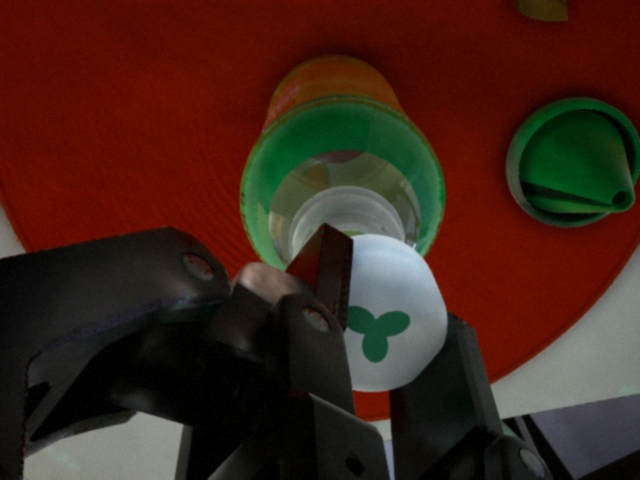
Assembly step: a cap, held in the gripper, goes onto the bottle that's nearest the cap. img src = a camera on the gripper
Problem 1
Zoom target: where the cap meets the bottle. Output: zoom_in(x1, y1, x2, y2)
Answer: zoom_in(280, 170, 500, 390)
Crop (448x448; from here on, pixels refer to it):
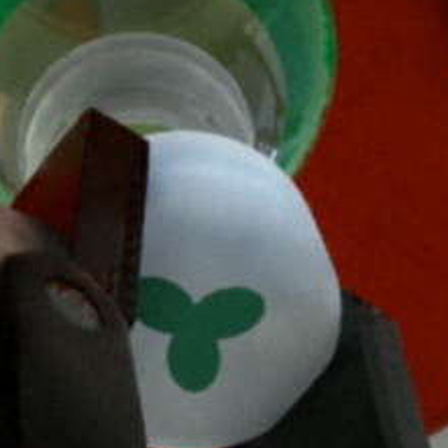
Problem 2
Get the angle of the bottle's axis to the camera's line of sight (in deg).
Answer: 24°
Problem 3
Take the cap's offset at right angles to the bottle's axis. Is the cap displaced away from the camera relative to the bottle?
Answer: No
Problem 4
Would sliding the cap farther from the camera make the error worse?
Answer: No
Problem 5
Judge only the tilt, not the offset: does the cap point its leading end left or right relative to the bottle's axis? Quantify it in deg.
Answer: left, 1°
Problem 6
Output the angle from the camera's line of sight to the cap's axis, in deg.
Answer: 24°
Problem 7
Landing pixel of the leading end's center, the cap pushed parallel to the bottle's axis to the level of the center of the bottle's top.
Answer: (167, 183)
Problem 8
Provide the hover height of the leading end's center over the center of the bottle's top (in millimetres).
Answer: 21.6 mm
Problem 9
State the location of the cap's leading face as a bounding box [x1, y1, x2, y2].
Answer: [41, 127, 316, 381]
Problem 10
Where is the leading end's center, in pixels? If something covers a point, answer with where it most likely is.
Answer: (179, 258)
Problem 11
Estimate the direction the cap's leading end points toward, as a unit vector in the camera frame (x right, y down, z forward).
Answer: [-0.01, -0.33, 0.95]
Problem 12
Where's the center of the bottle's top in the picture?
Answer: (142, 201)
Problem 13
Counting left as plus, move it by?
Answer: 3.5 mm
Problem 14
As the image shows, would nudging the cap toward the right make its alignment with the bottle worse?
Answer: Yes
